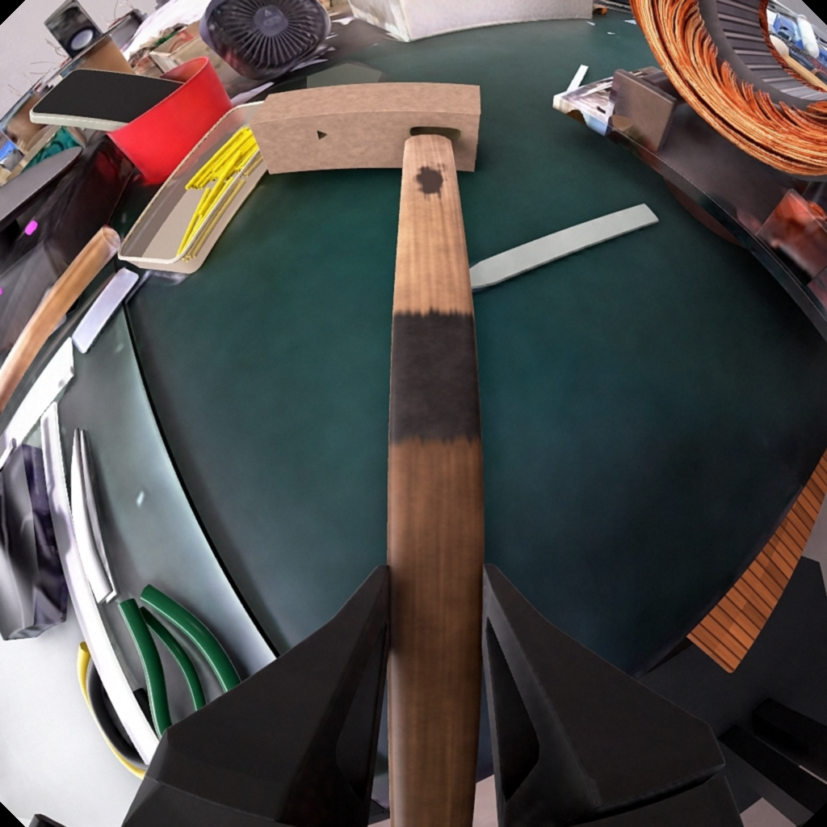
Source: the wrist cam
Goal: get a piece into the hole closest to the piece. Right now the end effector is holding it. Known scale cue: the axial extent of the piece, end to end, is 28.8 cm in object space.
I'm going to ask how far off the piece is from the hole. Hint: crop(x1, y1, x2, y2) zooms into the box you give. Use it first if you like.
crop(360, 100, 520, 260)
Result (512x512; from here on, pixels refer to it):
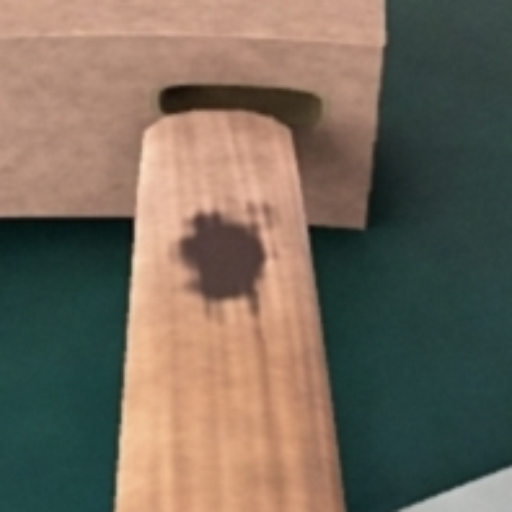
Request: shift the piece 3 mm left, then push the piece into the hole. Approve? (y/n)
No. That move goes the wrong way. Swing the piece's back end 5.2° left, pivoting on its leading end. Move the piece 3 mm right. Then push it straight in.
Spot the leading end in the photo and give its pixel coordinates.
(216, 113)
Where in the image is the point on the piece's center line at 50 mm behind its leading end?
(224, 317)
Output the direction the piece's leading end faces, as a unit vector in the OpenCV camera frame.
[0.00, -0.96, 0.28]
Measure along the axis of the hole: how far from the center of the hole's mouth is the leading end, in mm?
3 mm
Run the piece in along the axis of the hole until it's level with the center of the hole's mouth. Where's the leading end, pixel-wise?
(218, 103)
